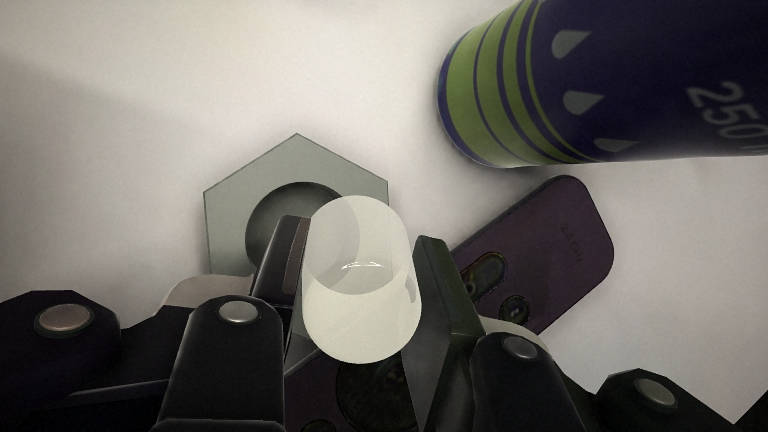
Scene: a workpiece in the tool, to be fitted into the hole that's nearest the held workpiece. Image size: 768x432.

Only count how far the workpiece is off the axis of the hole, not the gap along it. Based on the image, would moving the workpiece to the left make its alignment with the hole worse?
No
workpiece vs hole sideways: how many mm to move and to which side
10.9 mm, left
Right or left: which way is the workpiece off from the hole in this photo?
It's off to the right.
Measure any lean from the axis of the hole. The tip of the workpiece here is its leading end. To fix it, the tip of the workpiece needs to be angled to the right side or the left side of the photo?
It needs to be angled to the left side.
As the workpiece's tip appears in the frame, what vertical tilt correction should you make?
Tip tilted down
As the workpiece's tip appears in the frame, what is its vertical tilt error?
Tip tilted up
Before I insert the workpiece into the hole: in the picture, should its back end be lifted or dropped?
Lifted
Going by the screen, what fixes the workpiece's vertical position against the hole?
Bring it higher
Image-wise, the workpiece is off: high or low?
Low
